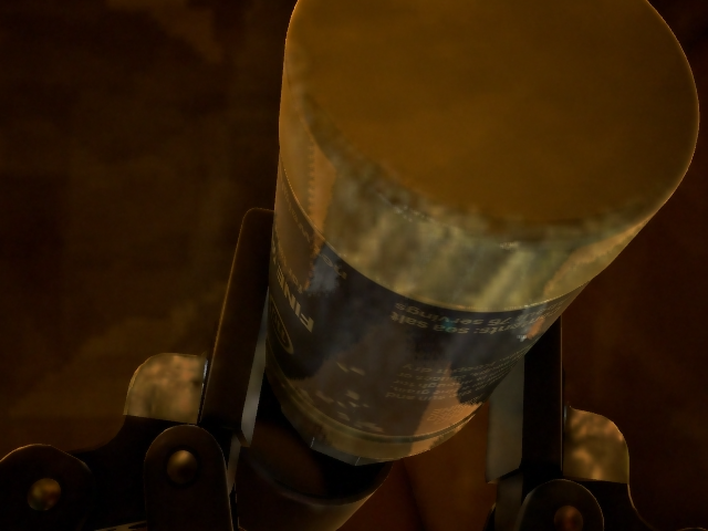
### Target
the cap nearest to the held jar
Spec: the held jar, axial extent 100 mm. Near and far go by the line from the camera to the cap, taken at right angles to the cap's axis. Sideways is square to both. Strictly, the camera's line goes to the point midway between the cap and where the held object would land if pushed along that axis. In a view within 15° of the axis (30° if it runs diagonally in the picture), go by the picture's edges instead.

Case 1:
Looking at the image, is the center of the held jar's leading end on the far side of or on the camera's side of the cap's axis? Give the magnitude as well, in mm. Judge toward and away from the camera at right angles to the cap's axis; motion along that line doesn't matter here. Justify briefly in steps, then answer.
Leading end at (362, 379), cap at (312, 413)
Gap along the axis ≈ 11.6 mm
Pushed straight in, it lands at (339, 407)
Its miss has a component of 22.0 px away from the camera
Scale that way ≈ 3.33 px/mm
Offset = 22.0 / 3.33 = 6.6 mm
=> 6.6 mm to the far side
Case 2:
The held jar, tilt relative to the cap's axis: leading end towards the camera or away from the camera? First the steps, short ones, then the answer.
If it were straight, the held jar would be seen about 45° from end-on
It's seen about 21° from end-on
Its tail end leans 45 - 21 = 24° towards the camera, so its leading end points away from the camera
=> away
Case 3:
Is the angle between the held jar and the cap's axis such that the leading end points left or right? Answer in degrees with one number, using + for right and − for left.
6
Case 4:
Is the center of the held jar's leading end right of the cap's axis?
yes
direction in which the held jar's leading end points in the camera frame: [-0.13, 0.47, 0.87]
